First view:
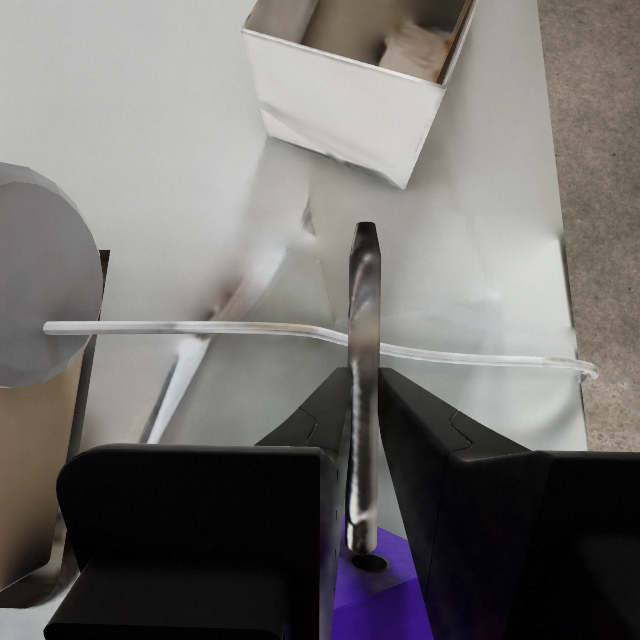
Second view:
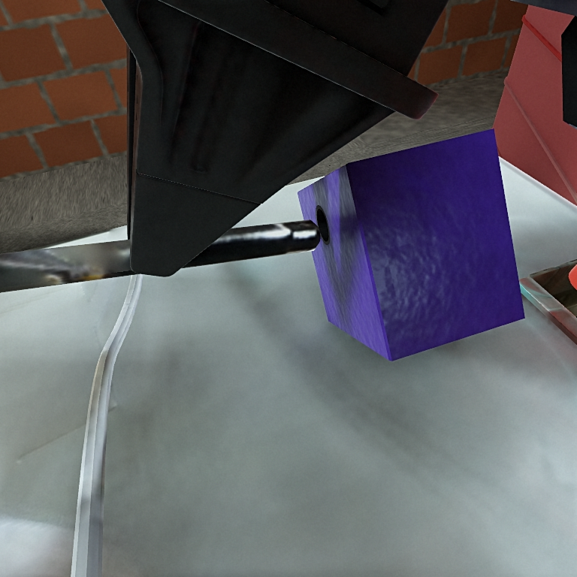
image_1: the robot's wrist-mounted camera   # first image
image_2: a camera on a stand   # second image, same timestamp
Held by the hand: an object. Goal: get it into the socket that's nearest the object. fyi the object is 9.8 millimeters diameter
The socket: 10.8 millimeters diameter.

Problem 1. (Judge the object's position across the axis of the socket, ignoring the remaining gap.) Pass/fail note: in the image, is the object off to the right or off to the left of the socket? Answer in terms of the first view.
Off to the left
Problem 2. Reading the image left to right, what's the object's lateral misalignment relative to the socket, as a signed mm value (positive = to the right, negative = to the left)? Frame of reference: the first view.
-2.7 mm
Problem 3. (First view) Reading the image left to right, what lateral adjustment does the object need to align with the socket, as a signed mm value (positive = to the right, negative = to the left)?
+2.7 mm
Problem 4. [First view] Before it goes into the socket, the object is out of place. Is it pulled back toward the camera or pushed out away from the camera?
Pushed out
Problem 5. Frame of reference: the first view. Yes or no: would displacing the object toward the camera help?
Yes
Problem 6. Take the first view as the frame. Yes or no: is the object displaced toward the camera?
No
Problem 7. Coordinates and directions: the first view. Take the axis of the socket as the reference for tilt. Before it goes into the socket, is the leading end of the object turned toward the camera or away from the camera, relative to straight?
away
